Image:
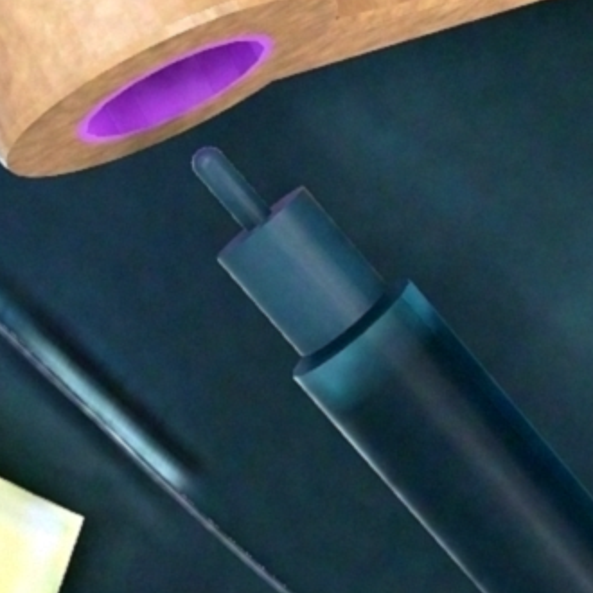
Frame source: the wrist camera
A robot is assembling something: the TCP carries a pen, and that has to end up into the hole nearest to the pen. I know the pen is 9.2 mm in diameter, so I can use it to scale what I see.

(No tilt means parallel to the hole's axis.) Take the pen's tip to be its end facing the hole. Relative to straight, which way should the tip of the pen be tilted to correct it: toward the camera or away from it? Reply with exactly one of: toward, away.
away
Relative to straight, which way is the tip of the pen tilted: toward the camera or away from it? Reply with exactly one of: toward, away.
toward
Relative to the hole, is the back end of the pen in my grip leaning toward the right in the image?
Yes
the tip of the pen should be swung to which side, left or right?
right
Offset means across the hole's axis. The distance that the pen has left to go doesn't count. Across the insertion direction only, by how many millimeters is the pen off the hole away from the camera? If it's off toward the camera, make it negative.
-2.0 mm
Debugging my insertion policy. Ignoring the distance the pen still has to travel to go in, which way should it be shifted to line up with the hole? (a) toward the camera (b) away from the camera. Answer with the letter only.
b
